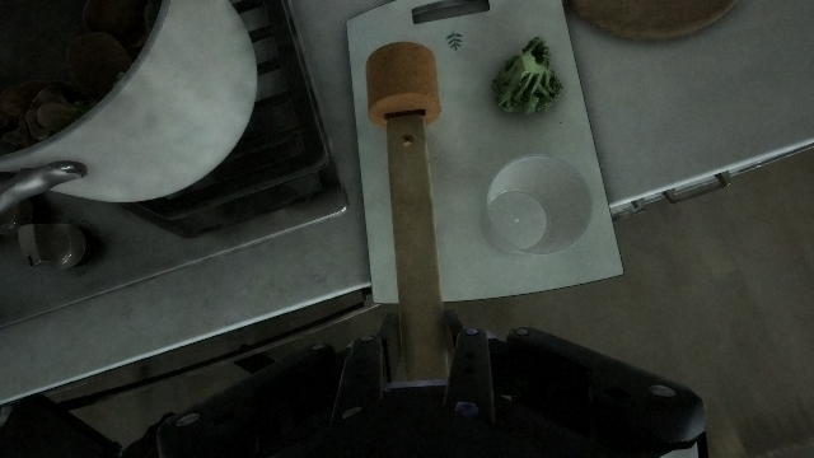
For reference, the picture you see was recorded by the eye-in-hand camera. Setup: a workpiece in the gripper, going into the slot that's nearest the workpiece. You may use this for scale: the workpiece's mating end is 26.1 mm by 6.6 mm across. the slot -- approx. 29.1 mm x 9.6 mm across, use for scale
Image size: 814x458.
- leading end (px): (404, 117)
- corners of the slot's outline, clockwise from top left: (382, 113), (425, 108), (426, 115), (384, 120)
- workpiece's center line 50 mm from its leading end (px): (410, 184)
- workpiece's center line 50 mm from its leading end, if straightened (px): (410, 189)
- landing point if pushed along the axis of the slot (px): (404, 112)

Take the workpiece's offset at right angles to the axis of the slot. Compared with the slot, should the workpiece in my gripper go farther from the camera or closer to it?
It should go farther from the camera.

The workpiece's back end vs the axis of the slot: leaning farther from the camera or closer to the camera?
closer

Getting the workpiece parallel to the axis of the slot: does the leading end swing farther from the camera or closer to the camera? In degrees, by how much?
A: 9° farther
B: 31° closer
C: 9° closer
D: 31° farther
C
